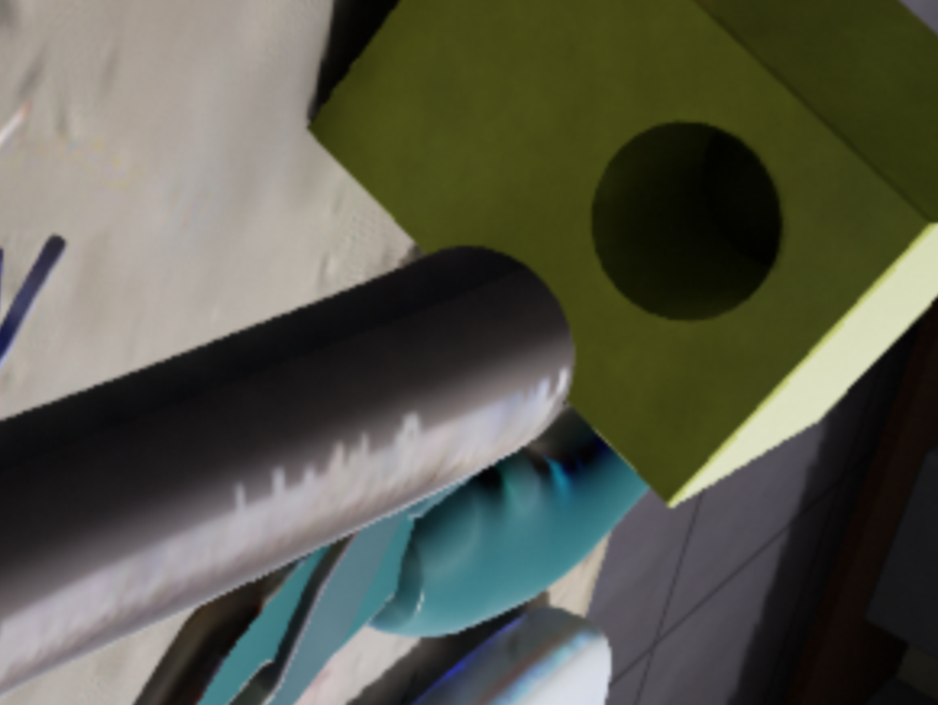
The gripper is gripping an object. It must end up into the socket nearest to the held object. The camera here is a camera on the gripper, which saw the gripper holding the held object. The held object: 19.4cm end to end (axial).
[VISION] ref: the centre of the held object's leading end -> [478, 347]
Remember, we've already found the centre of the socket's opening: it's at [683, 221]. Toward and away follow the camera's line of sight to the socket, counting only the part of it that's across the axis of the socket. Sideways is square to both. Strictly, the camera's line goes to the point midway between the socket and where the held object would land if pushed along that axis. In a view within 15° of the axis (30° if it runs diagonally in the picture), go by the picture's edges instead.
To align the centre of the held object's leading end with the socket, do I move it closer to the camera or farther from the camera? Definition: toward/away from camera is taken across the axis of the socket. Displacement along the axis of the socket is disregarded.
Farther
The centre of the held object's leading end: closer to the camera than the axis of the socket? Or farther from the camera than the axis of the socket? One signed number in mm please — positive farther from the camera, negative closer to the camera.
-4
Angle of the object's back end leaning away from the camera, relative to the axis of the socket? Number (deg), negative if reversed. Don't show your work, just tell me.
1
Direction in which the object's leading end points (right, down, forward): [0.64, -0.21, 0.74]
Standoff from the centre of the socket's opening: 47 mm
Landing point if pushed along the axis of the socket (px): [729, 237]
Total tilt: 1 degree
